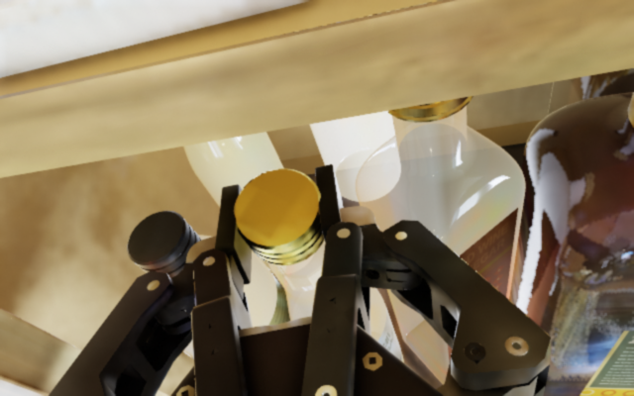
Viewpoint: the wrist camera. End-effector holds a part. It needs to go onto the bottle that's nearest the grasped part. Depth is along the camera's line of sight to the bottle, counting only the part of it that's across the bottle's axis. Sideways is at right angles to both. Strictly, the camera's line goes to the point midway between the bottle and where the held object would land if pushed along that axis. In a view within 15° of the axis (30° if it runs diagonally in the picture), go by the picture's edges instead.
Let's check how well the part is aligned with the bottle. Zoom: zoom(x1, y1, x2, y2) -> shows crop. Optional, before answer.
zoom(210, 160, 380, 330)
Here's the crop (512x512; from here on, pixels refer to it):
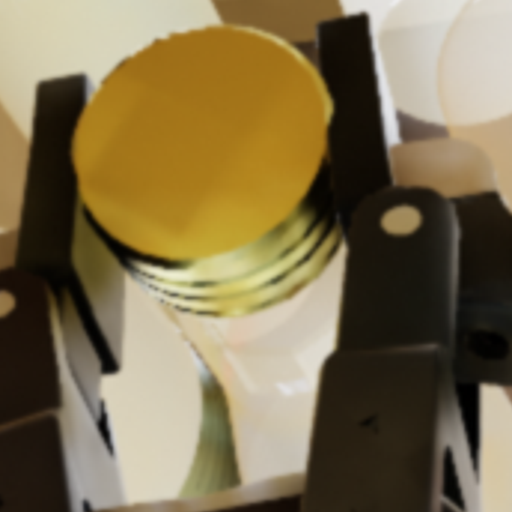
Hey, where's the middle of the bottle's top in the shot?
(275, 270)
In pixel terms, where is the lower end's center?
(232, 198)
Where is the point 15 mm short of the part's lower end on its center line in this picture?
(204, 148)
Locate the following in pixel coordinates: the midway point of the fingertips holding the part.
(219, 100)
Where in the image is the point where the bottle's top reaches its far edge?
(233, 194)
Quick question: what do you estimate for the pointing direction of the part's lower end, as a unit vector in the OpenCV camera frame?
[0.18, 0.47, 0.87]
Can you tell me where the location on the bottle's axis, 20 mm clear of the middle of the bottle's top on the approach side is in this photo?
(234, 197)
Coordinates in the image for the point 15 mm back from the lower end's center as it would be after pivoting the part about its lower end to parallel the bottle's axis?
(196, 134)
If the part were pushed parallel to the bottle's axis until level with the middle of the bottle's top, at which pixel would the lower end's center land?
(278, 280)
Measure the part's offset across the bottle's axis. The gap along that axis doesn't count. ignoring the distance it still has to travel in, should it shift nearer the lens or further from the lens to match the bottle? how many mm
further from the lens, 2.0 mm
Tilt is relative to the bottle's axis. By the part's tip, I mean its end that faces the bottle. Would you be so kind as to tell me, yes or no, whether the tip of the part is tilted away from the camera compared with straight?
Yes
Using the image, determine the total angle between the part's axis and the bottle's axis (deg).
10°
